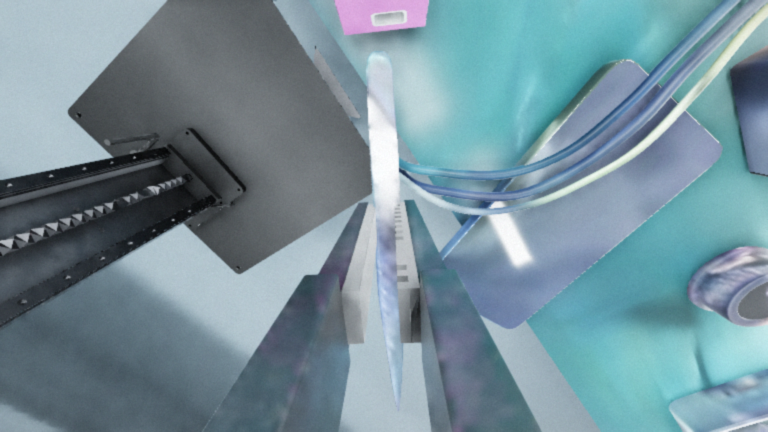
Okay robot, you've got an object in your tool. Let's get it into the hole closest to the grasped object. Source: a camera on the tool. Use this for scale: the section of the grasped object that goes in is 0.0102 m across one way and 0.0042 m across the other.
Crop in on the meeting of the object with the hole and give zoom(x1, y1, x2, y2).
zoom(290, 0, 500, 210)
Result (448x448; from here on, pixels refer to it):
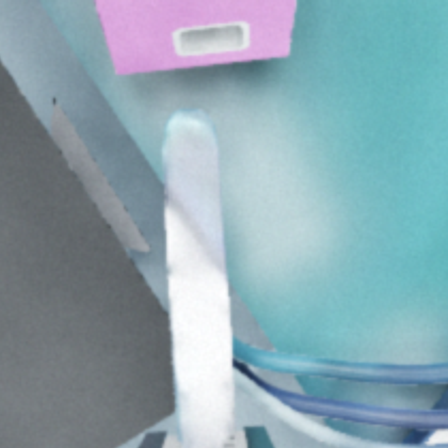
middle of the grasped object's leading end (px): (188, 114)
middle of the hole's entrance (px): (211, 39)
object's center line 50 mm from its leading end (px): (205, 401)
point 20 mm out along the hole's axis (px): (219, 151)
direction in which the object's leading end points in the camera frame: [-0.06, -1.00, 0.00]
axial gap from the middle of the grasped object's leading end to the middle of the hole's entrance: 14.7 mm
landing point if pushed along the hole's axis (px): (182, 28)
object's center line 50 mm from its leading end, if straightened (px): (208, 401)
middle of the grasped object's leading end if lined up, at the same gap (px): (217, 122)
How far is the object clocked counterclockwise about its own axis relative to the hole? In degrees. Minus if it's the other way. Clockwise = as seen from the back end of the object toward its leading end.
-10.1
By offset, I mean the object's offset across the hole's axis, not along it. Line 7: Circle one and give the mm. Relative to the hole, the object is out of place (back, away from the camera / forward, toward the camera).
Forward, toward the camera, 3.1 mm
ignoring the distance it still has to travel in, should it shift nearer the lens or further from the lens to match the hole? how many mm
further from the lens, 3.1 mm
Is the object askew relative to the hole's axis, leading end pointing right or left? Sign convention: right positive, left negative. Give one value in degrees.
0.6
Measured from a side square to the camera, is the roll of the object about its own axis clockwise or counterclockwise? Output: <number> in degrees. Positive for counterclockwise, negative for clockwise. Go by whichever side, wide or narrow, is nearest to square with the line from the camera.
-7.6
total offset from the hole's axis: 5.9 mm
